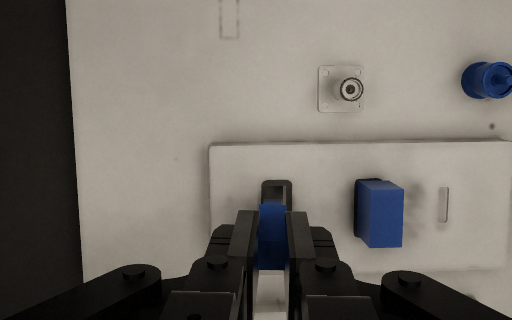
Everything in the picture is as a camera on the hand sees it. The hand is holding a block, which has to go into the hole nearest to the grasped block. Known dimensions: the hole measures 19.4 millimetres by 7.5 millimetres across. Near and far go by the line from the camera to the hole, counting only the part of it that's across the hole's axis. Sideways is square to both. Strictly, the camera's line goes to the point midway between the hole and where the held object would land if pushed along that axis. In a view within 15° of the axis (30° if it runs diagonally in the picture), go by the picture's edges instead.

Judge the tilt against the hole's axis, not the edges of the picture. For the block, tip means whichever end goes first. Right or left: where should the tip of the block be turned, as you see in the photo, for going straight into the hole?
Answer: left

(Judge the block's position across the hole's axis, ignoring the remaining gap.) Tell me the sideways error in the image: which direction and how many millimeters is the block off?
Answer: Left, 3.2 mm

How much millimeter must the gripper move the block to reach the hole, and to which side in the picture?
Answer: 3.2 mm to the right

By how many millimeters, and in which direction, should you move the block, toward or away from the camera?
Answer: 0.8 mm toward the camera

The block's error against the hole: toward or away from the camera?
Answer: Away

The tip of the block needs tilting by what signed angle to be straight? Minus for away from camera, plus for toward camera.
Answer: -3°

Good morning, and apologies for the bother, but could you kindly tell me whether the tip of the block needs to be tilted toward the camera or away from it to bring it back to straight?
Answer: Away
